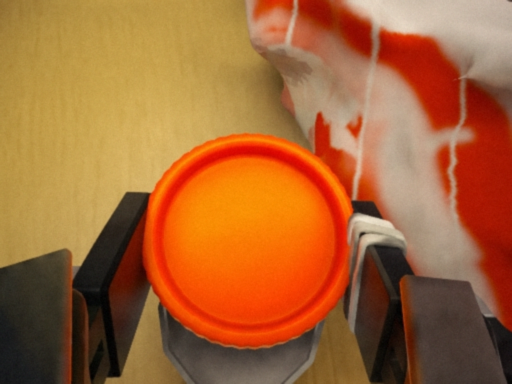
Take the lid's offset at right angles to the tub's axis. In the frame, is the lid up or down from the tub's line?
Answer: It's up from the line in the frame.
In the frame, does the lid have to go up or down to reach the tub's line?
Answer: It has to go down in the frame.
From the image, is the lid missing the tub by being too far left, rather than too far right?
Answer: No
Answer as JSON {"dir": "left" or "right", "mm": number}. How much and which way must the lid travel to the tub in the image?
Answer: {"dir": "left", "mm": 1.9}
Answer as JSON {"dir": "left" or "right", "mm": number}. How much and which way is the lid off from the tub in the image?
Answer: {"dir": "right", "mm": 1.9}
